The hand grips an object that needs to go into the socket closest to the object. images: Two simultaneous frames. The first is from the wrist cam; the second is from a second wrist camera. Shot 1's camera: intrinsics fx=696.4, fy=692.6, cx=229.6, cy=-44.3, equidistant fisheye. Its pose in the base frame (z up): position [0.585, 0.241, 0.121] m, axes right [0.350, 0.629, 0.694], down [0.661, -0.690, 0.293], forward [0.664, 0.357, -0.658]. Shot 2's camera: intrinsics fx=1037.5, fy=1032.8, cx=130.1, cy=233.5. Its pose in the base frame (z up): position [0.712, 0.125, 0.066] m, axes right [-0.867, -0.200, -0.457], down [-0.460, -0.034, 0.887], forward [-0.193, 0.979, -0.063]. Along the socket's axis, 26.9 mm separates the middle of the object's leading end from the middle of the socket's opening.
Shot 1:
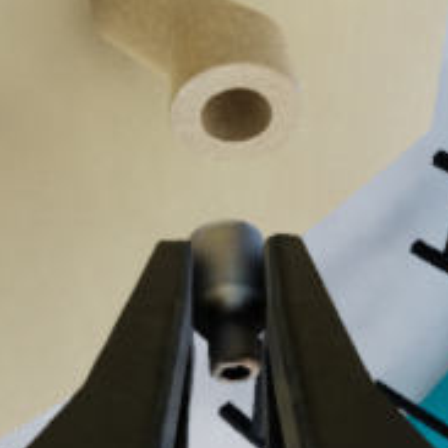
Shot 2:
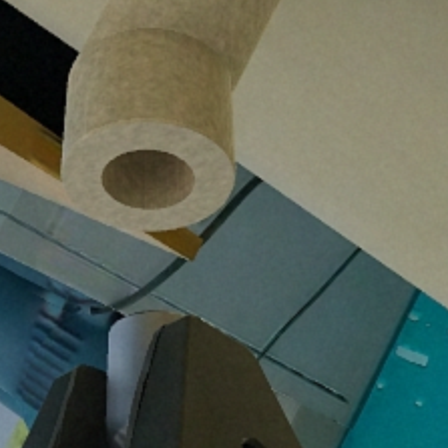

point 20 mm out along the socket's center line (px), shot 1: [245, 198]
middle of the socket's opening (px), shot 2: [148, 180]
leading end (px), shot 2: [158, 331]
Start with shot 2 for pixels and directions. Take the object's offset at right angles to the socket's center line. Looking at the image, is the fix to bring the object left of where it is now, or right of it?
The fix is to bring it left.
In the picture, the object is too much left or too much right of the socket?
Too much right
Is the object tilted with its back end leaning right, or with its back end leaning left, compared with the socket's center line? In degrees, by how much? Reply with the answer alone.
0 degrees
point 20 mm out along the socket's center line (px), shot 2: [146, 301]
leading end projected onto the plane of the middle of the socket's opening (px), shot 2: [159, 161]
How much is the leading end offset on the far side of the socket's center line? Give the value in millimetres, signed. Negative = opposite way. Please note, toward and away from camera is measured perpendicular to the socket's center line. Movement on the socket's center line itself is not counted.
-4.1
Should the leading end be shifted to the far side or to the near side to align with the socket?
far side
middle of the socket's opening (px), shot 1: [236, 116]
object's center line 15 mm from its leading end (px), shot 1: [231, 322]
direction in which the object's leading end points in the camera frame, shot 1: [-0.07, -0.47, 0.88]
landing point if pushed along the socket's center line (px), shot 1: [215, 125]
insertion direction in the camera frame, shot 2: [0.02, -0.81, 0.59]
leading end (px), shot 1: [224, 241]
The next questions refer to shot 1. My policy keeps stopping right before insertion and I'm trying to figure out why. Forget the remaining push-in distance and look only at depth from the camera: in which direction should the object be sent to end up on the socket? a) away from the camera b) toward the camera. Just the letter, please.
b
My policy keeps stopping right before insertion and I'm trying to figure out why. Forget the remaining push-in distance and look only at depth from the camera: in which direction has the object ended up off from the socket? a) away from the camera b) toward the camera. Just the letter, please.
a
